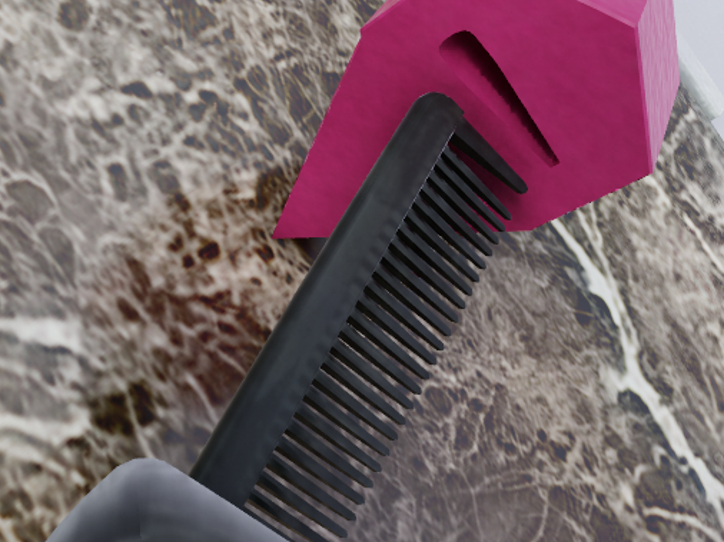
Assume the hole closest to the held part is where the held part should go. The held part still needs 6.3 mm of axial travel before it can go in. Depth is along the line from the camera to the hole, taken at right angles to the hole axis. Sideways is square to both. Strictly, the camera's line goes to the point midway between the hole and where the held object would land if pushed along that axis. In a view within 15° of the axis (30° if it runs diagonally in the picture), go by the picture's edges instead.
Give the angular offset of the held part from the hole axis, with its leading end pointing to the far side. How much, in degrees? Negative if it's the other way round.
-13

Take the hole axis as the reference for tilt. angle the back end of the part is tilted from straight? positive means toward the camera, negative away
-13°

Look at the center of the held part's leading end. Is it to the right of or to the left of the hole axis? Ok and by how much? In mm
left, 0.5 mm

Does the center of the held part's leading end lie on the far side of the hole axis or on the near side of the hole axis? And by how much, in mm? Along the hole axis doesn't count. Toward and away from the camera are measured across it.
far side, 4.3 mm

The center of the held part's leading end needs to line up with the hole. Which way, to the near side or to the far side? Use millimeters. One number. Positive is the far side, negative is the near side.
-4.3
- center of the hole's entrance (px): (503, 102)
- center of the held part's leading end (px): (479, 138)
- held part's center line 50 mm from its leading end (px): (344, 391)
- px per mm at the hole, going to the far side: 4.8
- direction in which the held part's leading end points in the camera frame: [0.35, -0.71, 0.62]
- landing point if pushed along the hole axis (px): (491, 118)
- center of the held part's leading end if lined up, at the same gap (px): (492, 122)
